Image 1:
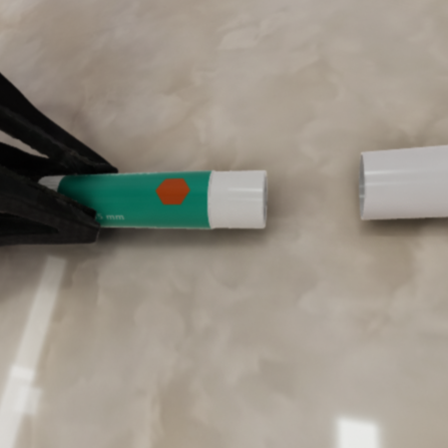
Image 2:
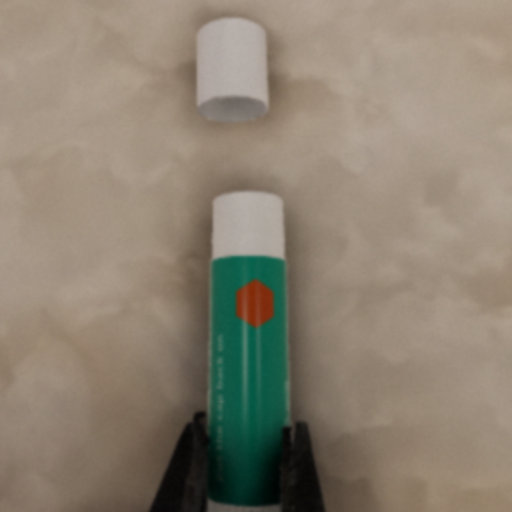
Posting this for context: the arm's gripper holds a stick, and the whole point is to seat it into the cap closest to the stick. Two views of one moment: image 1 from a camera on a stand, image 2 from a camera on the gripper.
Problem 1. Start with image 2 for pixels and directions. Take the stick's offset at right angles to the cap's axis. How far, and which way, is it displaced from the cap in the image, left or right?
4 mm right

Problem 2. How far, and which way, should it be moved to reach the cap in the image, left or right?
4 mm left

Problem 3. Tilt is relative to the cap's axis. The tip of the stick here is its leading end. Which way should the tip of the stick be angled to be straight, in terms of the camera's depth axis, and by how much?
Toward the camera, 4°

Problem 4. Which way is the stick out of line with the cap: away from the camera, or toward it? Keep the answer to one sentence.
It is out of line toward the camera.

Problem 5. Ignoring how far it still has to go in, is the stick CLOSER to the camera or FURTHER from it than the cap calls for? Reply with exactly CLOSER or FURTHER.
CLOSER
